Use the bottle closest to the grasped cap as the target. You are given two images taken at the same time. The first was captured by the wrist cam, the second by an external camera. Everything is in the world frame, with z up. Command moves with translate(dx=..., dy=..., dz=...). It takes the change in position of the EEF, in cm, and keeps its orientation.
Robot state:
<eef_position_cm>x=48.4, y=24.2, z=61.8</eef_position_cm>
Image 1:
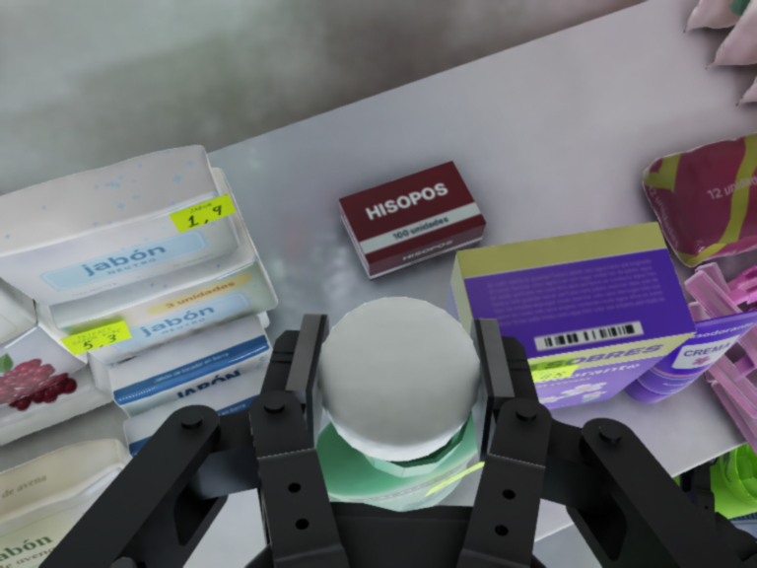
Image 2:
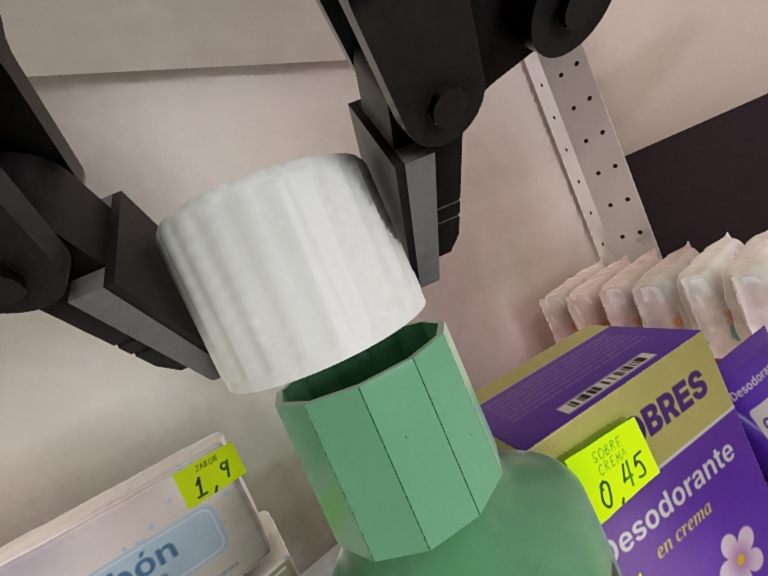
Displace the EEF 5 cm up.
translate(dx=0.0, dy=0.0, dz=5.0)
